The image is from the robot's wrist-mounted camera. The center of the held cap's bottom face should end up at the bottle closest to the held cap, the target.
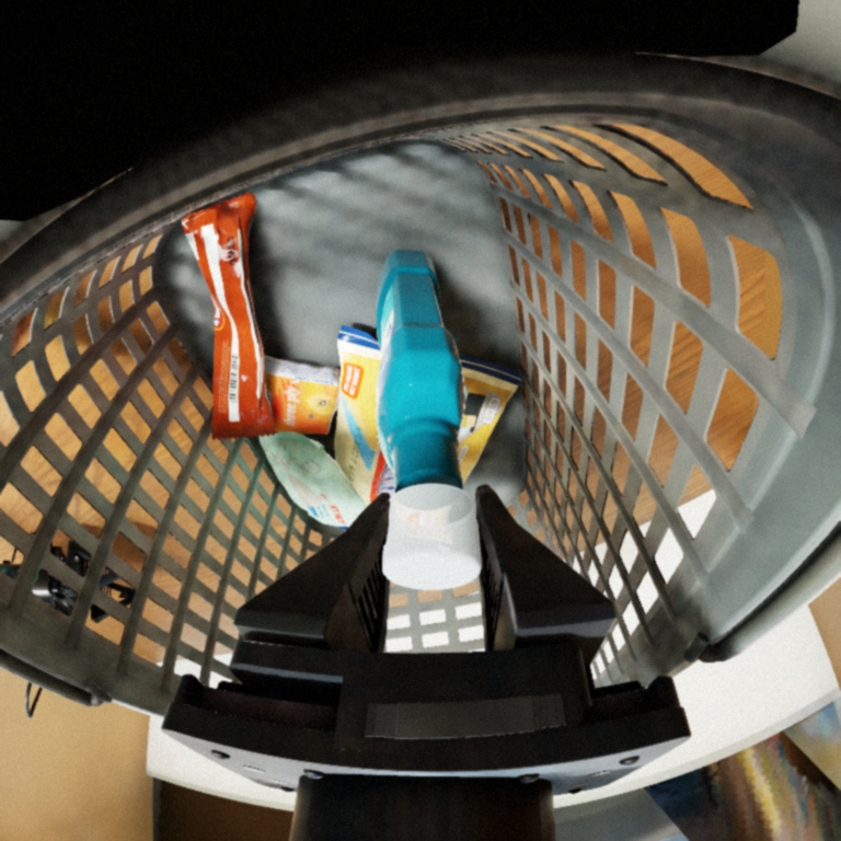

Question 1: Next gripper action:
Swing the held cap's rear end 6° right and 4° closer to the camera, pivoting on its leading end. Then guide it straight on.
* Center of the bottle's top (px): (429, 493)
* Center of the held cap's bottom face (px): (431, 507)
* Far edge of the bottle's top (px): (431, 512)
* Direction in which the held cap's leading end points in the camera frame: [0.01, -0.74, 0.67]
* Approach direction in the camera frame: [-0.08, -0.68, 0.73]
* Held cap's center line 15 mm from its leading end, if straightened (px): (435, 542)
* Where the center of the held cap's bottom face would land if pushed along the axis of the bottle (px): (429, 493)
